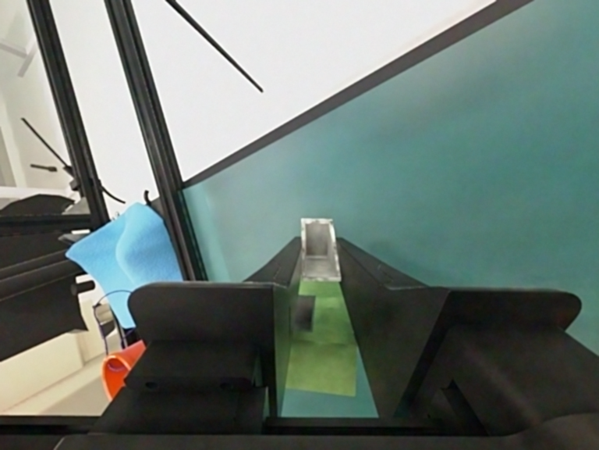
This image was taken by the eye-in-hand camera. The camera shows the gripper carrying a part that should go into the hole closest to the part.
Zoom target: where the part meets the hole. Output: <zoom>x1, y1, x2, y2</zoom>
<zoom>230, 190, 420, 380</zoom>
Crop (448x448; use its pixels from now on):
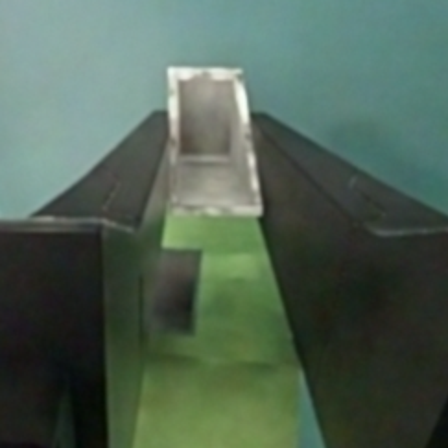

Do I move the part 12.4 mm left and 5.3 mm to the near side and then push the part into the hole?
Not yet. Turn the part 8 degrees clockwise, as seen from its rear end. Then make that move, and guide it straight in.

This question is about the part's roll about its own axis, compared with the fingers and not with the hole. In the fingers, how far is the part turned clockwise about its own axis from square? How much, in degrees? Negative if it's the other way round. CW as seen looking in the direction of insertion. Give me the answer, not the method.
0

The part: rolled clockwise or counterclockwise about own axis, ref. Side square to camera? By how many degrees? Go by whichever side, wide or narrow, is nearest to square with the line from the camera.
Counterclockwise, 7 degrees

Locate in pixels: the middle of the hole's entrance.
(153, 282)

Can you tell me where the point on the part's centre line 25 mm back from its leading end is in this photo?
(210, 85)

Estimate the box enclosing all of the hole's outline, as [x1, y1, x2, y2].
[93, 247, 198, 330]

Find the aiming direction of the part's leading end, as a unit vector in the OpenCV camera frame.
[-0.01, 0.99, 0.13]

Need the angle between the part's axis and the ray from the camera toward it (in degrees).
70 degrees

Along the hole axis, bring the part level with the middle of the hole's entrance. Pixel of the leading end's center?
(206, 272)

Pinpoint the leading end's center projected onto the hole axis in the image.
(153, 196)
